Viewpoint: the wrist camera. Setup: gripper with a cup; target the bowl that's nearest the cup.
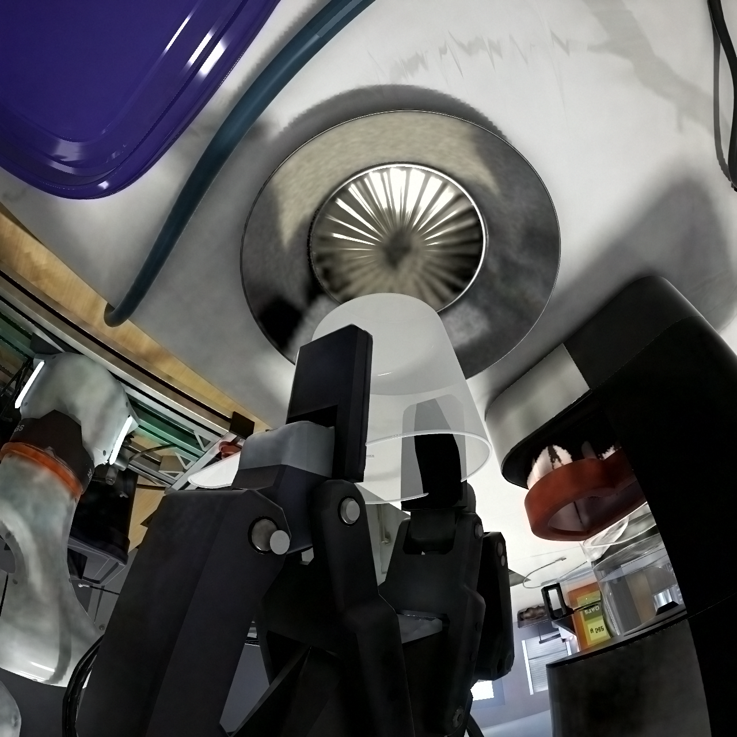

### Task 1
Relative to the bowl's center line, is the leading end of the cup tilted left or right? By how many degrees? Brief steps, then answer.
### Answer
Leading end at (377, 338)
30 mm back along its center line: (392, 417)
If it were straight, that would be at (384, 407)
The difference has a component of 6.0 px right
At about 3.57 px/mm, that's 6.0 / 3.57 = 1.7 mm
Its tail end leans asin(1.7 / 30) = 3° that way, so its leading end points left
Answer: Left, 3°

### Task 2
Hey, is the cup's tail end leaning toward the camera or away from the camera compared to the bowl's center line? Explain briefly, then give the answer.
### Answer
If it were straight, the cup would be seen about 39° from end-on
It's seen about 49° from end-on
Its tail end leans 49 - 39 = 10° away from the camera, so its leading end points toward the camera
Answer: Away

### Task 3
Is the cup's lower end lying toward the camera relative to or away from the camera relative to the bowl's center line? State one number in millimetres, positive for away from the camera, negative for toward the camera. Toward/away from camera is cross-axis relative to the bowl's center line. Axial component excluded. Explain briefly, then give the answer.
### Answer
Leading end at (377, 338), bowl at (407, 280)
Gap along the axis ≈ 31.8 mm
Pushed straight in, it lands at (372, 289)
Its miss has a component of 2.2 px away from the camera
Scale that way ≈ 2.14 px/mm
Offset = 2.2 / 2.14 = 1.0 mm
Answer: +1.0

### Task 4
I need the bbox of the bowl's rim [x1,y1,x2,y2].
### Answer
[243, 113, 557, 392]

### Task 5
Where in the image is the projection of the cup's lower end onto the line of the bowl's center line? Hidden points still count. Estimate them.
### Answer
(420, 328)
